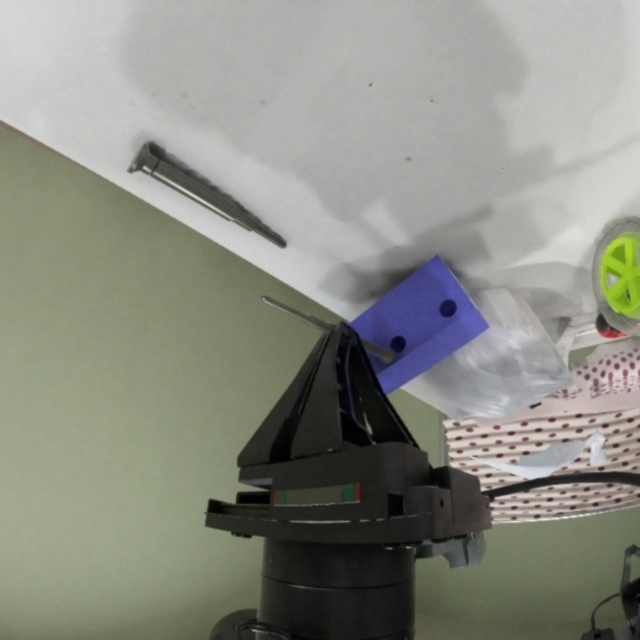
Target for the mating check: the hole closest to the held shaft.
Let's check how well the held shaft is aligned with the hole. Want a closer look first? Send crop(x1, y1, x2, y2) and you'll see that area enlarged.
crop(330, 320, 430, 420)
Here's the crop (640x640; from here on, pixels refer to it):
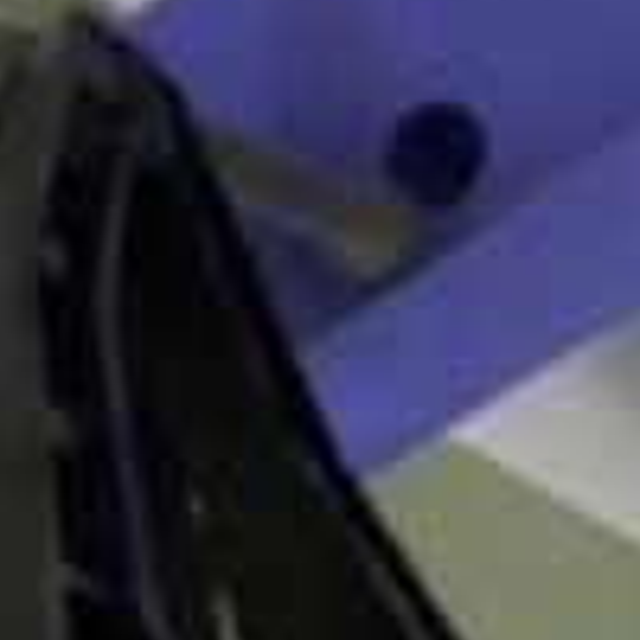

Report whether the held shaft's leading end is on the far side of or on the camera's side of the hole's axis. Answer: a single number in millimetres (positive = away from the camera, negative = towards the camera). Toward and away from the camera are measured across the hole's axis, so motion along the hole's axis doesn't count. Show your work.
Leading end at (374, 230), hole at (434, 156)
Gap along the axis ≈ 1.3 mm
Pushed straight in, it lands at (380, 233)
Its miss has a component of 16.6 px away from the camera
Scale that way ≈ 8.53 px/mm
Offset = 16.6 / 8.53 = 1.9 mm
So: 1.9
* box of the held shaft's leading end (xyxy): [330, 180, 419, 280]
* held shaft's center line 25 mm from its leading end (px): (230, 164)
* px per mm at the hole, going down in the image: 10.2
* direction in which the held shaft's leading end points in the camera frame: [0.67, 0.32, 0.67]
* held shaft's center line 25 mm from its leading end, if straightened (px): (234, 171)
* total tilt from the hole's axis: 2 deg
